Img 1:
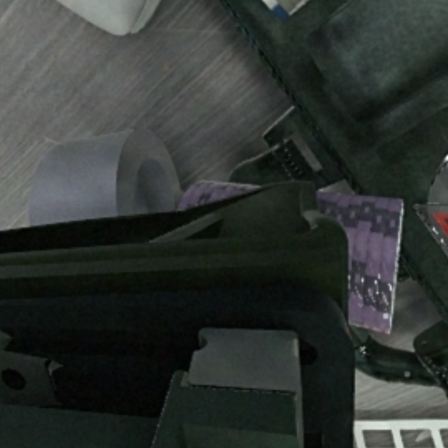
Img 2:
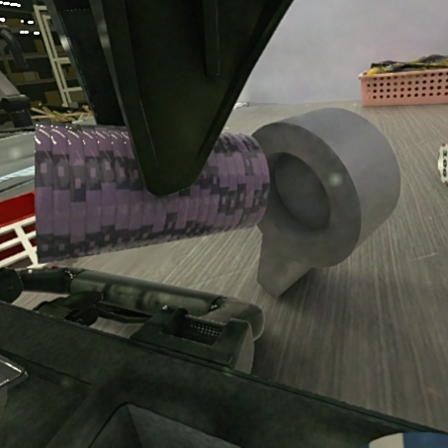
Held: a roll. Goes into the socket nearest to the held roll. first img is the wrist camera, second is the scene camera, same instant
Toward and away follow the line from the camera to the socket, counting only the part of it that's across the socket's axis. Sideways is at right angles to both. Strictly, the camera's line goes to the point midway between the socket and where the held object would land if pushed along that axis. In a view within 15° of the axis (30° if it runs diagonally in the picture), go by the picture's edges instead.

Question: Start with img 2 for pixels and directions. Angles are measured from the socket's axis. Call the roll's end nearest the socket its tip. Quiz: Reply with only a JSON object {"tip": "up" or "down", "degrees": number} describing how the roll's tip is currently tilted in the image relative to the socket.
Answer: {"tip": "down", "degrees": 17.4}
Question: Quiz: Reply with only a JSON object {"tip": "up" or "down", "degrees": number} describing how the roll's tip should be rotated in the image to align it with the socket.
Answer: {"tip": "up", "degrees": 17.4}
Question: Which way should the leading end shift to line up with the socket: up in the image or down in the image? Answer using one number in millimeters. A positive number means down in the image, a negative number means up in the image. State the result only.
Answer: 15.9
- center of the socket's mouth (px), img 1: (157, 208)
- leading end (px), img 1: (198, 231)
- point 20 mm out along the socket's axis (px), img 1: (202, 202)
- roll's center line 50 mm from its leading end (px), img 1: (337, 254)
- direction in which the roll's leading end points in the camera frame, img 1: [-0.86, -0.08, 0.50]
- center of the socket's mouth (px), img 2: (289, 198)
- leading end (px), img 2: (241, 180)
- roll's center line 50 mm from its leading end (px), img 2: (104, 188)
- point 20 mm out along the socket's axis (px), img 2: (257, 216)
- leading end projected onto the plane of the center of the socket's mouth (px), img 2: (274, 166)
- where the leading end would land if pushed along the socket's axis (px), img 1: (149, 236)
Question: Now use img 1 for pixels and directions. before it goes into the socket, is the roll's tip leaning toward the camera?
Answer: no
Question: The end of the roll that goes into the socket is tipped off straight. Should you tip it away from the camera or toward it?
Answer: toward
